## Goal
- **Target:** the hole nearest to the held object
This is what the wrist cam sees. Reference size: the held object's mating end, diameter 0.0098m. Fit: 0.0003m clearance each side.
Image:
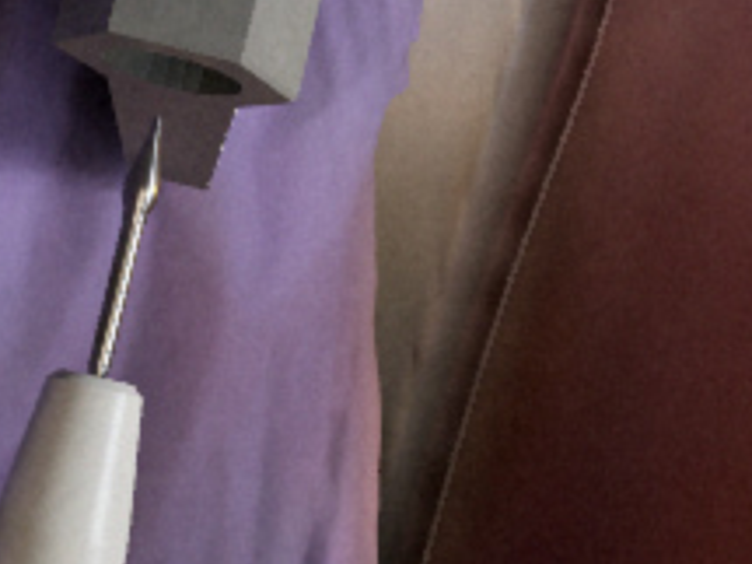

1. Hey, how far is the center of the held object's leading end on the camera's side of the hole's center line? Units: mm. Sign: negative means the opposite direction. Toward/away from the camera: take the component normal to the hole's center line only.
-1.7
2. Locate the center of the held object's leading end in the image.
(158, 115)
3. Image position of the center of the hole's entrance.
(172, 73)
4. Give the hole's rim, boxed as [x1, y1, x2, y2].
[102, 48, 242, 95]
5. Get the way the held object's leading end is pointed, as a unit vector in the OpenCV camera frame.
[0.22, -0.95, 0.22]
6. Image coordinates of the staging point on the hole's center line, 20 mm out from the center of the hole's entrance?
(103, 343)
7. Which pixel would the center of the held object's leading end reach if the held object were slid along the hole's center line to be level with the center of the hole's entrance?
(168, 77)
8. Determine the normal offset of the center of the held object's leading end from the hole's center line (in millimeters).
1.7 mm
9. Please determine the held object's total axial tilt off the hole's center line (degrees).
2 deg
